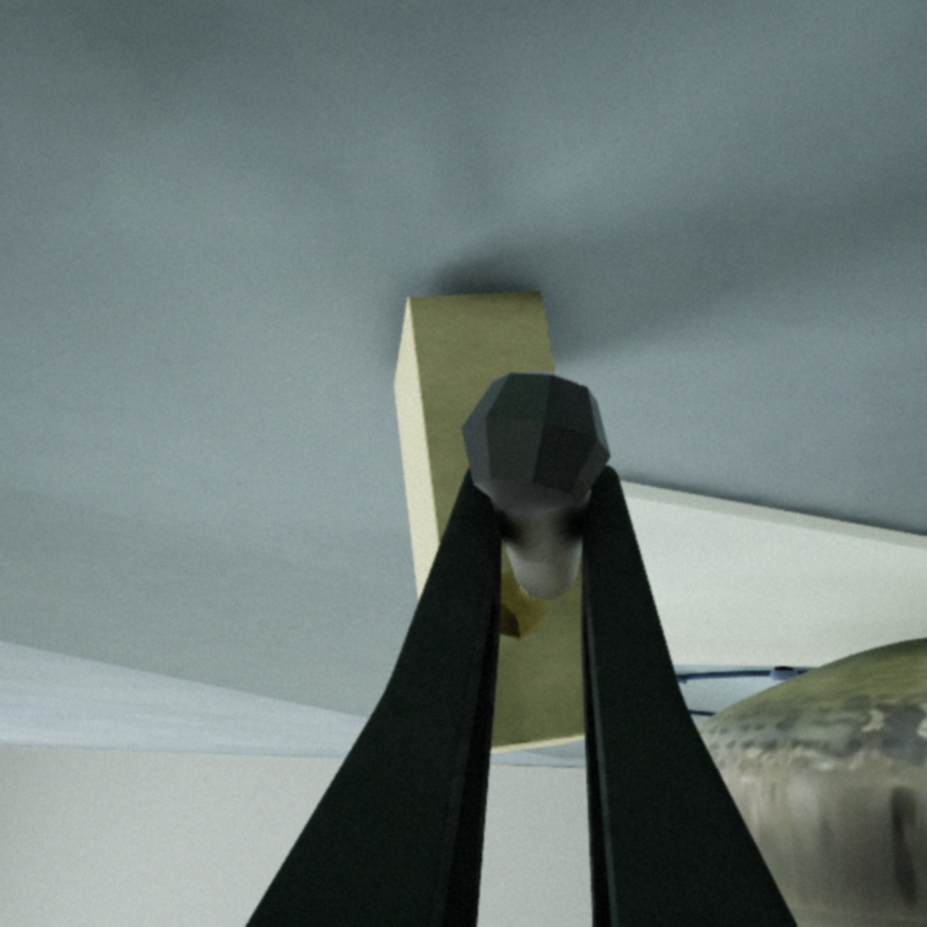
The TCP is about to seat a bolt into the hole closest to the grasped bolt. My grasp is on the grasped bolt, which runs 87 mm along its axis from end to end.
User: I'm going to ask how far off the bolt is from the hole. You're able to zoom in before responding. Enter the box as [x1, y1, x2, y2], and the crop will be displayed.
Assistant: [440, 440, 730, 730]
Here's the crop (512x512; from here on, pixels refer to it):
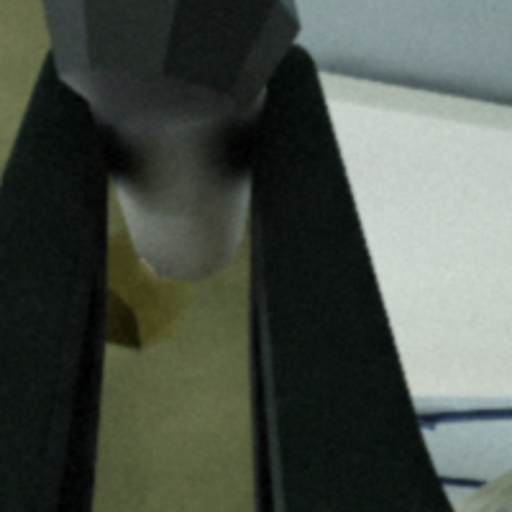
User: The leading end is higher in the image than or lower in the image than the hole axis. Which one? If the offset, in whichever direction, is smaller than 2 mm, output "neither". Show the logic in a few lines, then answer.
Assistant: Leading end at (186, 226), hole at (133, 288)
Gap along the axis ≈ 18.2 mm
Pushed straight in, it lands at (150, 264)
Its miss has a component of 24.6 px toward the top of the picture
Scale that way ≈ 9.19 px/mm
Offset = 24.6 / 9.19 = 2.7 mm
So: Higher
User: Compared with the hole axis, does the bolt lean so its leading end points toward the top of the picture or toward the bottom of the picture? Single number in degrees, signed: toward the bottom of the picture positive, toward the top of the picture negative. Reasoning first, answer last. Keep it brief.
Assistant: Leading end at (186, 226)
50 mm back along its center line: (177, 121)
If it were straight, that would be at (339, 63)
The difference has a component of 57.9 px toward the bottom of the picture
At about 13.7 px/mm, that's 57.9 / 13.7 = 4.2 mm
Its tail end leans asin(4.2 / 50) = 5° that way, so its leading end points toward the top of the picture
So: -5
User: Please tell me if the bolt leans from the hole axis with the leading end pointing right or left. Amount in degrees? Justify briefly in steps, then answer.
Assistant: Leading end at (186, 226)
50 mm back along its center line: (177, 121)
If it were straight, that would be at (339, 63)
The difference has a component of 159.1 px left
At about 14.02 px/mm, that's 159.1 / 14.02 = 11.3 mm
Its tail end leans asin(11.3 / 50) = 13° that way, so its leading end points right
So: 13 degrees right
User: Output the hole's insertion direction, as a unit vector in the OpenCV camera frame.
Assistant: [-0.13, 0.33, 0.93]
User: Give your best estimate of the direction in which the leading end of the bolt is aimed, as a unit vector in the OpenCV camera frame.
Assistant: [0.10, 0.25, 0.96]
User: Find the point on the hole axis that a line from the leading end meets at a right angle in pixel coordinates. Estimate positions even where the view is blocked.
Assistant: (168, 252)
